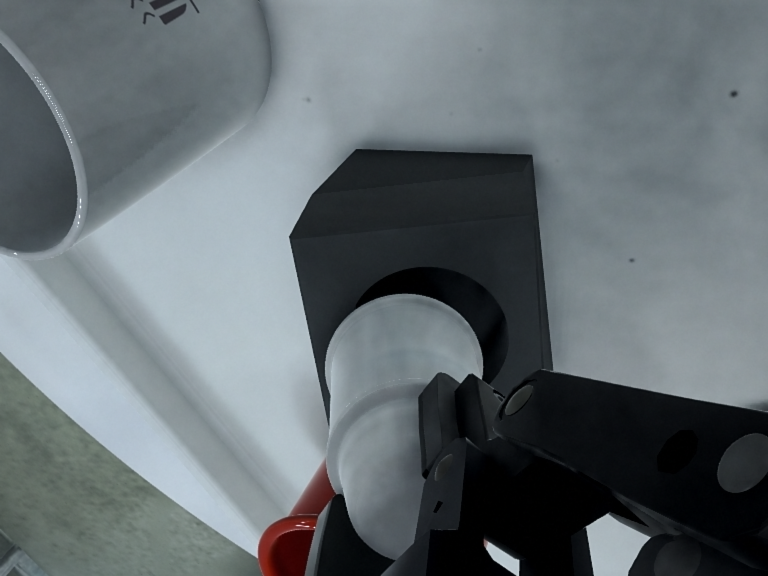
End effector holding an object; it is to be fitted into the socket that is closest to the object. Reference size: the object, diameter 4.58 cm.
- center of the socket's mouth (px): (427, 340)
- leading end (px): (403, 366)
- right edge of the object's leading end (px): (481, 370)
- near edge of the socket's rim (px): (434, 267)
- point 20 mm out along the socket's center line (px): (425, 377)
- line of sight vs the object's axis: 26°
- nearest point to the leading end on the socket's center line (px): (426, 350)
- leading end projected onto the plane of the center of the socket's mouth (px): (405, 356)
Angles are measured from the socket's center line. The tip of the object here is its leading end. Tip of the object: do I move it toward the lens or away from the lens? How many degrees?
Toward the lens, 7°
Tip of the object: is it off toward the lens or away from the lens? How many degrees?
Away from the lens, 7°
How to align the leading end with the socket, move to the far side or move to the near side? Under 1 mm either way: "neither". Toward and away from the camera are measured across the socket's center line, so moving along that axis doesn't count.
near side
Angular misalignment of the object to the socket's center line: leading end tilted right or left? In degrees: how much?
left, 5°
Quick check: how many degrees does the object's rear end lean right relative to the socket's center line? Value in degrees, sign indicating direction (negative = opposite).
5
